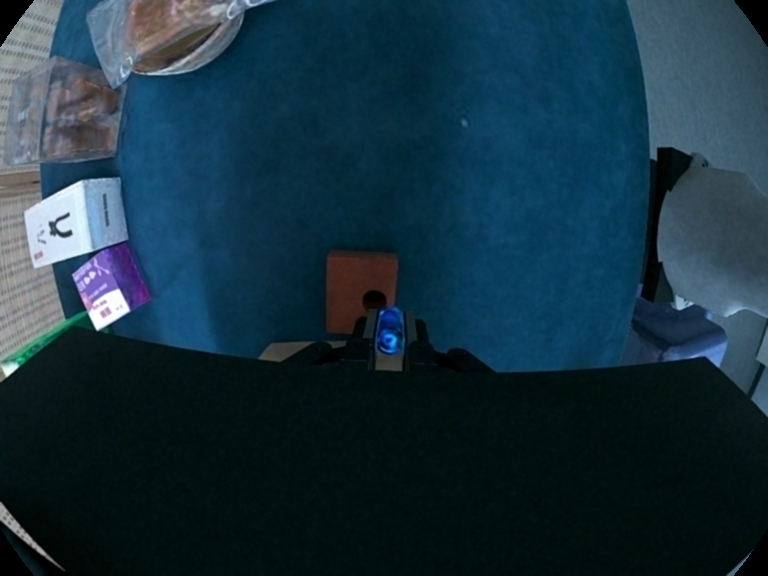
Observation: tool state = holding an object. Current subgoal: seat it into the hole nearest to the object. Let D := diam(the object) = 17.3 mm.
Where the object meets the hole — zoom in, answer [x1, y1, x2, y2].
[340, 260, 440, 360]
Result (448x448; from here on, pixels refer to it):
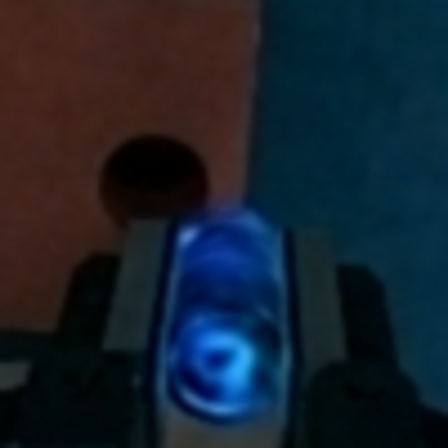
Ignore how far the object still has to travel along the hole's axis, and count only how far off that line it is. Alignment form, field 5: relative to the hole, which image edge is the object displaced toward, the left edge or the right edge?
Right edge
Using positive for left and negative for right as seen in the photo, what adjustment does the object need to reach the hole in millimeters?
+11 mm
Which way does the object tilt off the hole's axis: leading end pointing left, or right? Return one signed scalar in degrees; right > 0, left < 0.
+4
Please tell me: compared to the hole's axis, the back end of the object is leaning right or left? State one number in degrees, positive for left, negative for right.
+4
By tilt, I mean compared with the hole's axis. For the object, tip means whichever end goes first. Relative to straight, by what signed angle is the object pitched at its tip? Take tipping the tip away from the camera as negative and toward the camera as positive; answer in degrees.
-4°
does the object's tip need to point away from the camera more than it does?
no
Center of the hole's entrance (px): (153, 187)
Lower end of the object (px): (228, 260)
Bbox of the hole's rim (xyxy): [98, 135, 209, 238]
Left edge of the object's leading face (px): (170, 263)
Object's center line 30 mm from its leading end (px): (225, 339)
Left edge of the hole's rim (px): (98, 192)
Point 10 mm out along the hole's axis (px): (154, 209)
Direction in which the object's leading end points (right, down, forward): [0.04, -0.25, 0.97]
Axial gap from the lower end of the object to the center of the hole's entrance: 25 mm
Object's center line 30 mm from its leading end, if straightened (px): (241, 352)
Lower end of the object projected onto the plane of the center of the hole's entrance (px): (219, 200)
